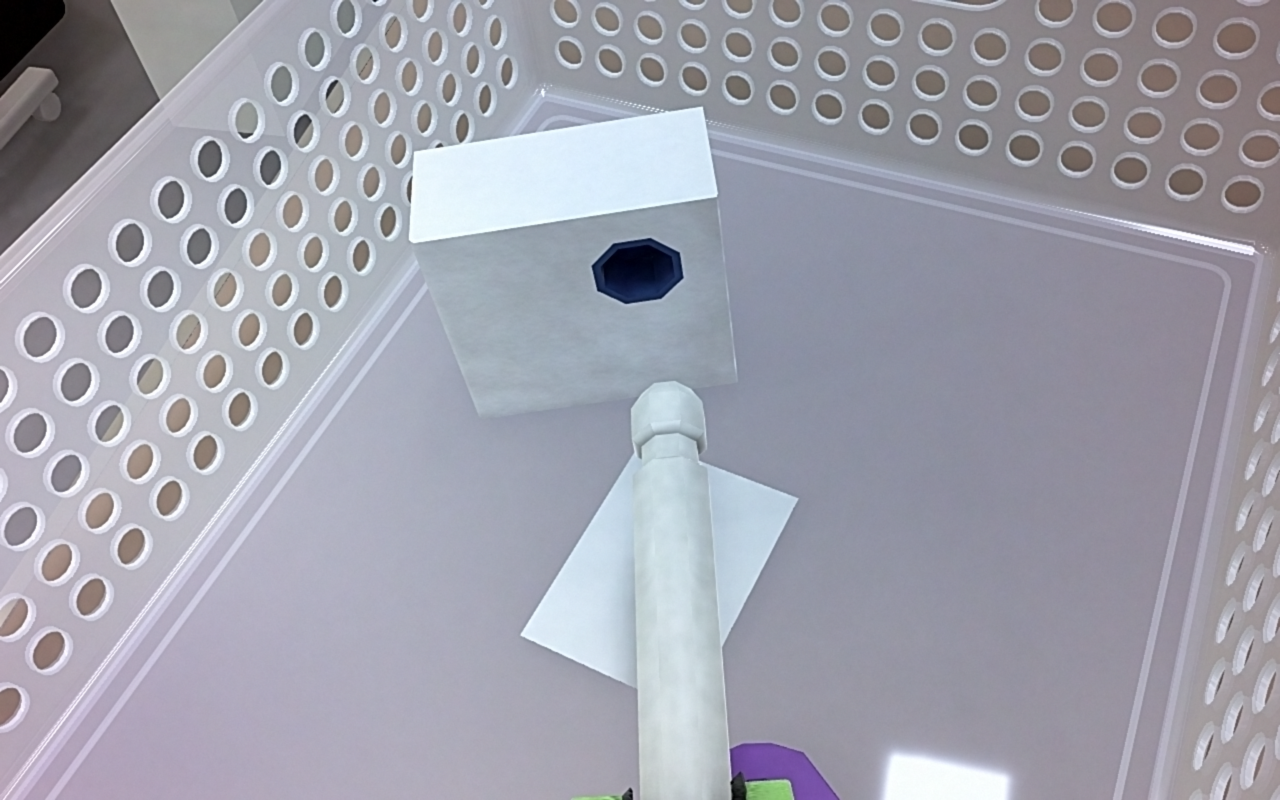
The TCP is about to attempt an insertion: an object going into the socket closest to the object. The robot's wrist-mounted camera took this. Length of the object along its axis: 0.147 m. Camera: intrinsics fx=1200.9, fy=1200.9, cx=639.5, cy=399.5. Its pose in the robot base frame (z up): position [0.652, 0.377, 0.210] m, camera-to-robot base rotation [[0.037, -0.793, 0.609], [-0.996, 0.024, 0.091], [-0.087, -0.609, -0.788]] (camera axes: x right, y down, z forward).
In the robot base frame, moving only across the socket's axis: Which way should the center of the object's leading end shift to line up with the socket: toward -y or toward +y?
+y

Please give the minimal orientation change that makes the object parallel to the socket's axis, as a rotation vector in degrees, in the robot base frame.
[0, -2, 3]

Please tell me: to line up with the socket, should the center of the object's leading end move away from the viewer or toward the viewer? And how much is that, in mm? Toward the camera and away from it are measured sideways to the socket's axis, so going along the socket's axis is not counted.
away, 4.9 mm

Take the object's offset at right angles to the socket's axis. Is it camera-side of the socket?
Yes.

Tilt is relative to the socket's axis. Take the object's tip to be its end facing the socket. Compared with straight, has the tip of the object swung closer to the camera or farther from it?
farther

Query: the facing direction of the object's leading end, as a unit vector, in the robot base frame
[1.00, 0.06, -0.03]

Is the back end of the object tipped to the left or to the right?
left

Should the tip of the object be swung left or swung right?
It should be swung left.

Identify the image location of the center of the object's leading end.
(667, 396)

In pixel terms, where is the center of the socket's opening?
(638, 272)

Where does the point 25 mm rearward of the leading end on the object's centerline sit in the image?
(673, 518)

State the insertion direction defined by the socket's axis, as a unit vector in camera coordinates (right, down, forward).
[-0.08, -0.78, 0.62]

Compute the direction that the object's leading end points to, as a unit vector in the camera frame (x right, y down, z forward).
[-0.02, -0.77, 0.64]

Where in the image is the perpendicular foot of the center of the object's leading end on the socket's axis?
(653, 415)

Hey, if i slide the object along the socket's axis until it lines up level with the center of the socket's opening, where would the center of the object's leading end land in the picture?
(650, 252)
